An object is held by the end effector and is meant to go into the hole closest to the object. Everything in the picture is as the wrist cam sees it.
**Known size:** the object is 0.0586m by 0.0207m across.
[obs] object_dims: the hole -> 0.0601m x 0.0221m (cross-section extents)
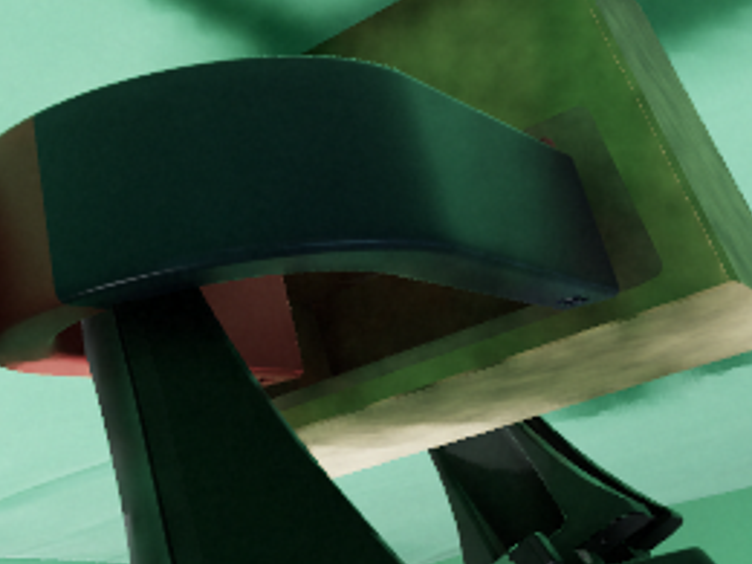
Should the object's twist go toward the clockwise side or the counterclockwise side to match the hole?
counterclockwise
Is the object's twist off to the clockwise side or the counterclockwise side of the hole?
clockwise
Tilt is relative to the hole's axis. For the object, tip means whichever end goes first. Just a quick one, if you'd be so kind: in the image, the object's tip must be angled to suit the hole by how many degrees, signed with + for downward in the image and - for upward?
+4°
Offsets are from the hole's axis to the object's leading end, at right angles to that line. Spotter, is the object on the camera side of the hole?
Yes
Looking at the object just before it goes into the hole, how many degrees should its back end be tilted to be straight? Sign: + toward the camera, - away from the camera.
-3°
